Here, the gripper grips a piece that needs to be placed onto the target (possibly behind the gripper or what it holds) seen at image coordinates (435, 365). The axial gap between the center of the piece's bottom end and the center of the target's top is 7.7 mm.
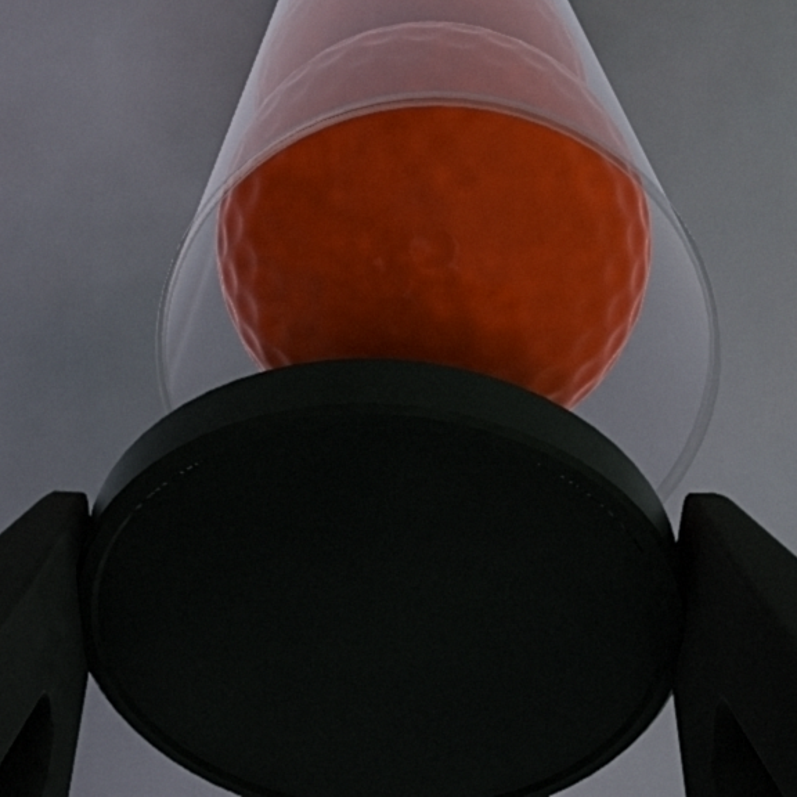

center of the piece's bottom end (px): [378, 586]
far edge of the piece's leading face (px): [382, 772]
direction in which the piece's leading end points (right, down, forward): [0.06, -0.49, 0.87]
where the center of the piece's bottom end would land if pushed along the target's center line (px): [380, 528]
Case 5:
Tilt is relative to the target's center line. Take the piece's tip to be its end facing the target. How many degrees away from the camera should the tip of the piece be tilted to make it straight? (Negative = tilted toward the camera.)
13°
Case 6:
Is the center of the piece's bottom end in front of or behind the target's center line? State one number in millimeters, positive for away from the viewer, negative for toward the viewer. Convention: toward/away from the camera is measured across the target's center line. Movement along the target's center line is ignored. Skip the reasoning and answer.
+15.5
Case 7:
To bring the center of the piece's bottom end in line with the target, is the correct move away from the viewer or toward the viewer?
toward
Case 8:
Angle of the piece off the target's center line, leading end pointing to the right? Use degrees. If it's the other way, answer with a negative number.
+1
